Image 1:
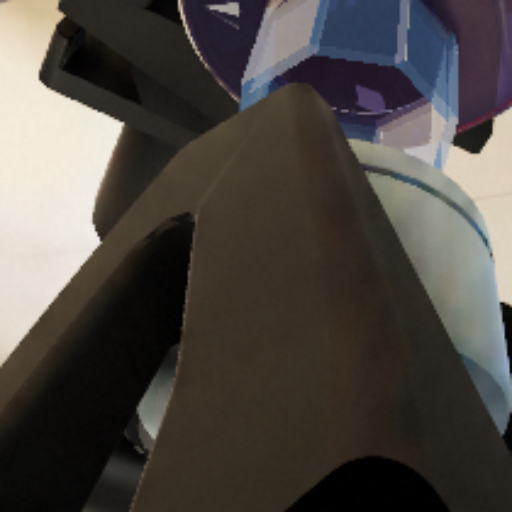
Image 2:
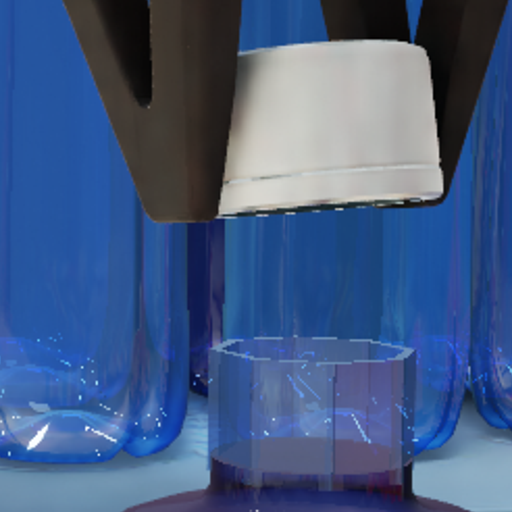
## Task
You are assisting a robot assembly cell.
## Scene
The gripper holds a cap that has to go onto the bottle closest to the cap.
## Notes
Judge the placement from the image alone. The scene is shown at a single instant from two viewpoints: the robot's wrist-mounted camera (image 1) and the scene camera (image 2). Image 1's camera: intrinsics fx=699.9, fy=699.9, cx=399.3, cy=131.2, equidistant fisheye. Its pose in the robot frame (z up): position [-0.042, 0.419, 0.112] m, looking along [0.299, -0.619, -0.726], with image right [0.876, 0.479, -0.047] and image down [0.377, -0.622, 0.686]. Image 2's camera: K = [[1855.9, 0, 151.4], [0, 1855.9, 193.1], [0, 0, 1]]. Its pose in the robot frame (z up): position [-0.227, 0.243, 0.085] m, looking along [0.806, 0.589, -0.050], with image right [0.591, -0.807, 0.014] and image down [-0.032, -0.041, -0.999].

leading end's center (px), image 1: [328, 262]
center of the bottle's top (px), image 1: [344, 134]
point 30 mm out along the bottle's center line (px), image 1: [311, 366]
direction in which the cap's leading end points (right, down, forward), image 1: [-0.03, -0.60, 0.80]
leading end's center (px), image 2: [317, 207]
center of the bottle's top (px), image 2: [313, 349]
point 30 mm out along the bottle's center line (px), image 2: [317, 115]
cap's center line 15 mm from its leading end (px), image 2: [307, 91]
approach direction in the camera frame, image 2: [-0.01, 1.00, 0.05]
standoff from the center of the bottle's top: 18.1 mm
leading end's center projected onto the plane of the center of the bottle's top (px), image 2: [314, 348]
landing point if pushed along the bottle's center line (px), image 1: [346, 136]
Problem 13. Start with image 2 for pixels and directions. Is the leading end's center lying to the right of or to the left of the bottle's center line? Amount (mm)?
right, 0.2 mm
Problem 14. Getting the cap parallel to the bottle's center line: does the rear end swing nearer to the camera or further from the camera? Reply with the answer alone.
nearer
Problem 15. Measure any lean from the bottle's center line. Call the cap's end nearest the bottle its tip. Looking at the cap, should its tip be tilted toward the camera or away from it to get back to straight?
away
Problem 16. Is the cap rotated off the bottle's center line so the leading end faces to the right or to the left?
right
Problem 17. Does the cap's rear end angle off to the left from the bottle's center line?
yes
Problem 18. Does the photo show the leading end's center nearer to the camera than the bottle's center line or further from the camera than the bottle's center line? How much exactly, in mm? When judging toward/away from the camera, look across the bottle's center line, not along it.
further, 0.3 mm
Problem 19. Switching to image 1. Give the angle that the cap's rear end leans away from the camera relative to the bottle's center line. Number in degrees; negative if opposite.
-7
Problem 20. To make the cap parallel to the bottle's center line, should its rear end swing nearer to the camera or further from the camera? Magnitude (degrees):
further, 7°
